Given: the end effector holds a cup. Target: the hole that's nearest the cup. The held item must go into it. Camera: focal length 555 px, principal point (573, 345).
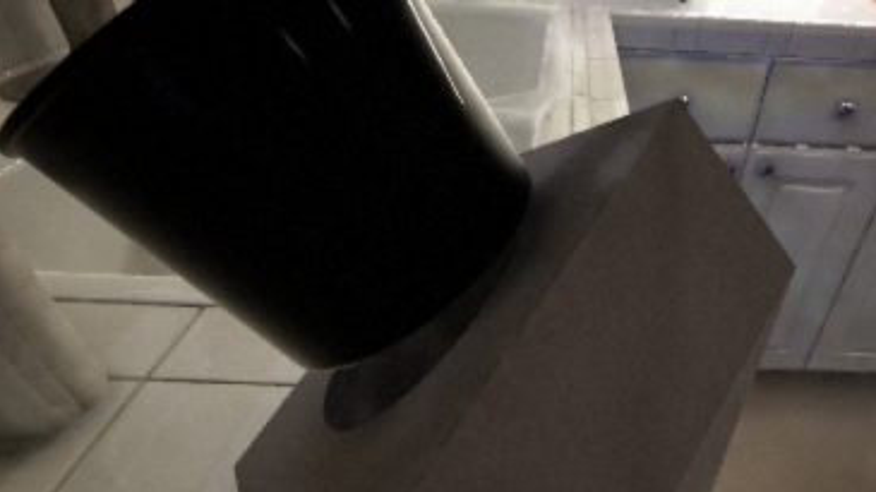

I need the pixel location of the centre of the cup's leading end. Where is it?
(415, 264)
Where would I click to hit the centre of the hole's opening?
(419, 300)
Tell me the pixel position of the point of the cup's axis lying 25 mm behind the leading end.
(340, 180)
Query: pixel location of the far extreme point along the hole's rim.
(393, 277)
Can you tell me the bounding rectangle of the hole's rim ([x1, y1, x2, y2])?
[323, 188, 527, 431]
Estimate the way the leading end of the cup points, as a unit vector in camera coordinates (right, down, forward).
[0.50, 0.65, 0.57]
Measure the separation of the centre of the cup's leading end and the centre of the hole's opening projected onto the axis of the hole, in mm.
6.7
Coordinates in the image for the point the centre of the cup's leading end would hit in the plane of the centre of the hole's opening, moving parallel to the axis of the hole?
(437, 281)
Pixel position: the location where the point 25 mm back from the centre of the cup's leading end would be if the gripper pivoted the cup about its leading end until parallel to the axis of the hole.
(326, 192)
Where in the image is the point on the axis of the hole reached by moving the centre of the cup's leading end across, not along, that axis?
(398, 283)
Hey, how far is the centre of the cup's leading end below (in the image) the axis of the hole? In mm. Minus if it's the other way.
-6.3
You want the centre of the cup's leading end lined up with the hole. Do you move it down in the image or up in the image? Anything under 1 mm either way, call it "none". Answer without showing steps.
Down
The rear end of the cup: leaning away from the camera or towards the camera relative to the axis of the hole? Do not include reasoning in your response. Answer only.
Towards
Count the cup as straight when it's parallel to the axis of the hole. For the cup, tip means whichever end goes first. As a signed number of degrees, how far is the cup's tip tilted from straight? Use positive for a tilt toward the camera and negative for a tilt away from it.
-5°
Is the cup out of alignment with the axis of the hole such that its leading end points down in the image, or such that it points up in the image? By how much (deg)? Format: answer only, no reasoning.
9° down
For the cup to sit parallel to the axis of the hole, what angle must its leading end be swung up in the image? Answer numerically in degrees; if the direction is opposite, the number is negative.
9
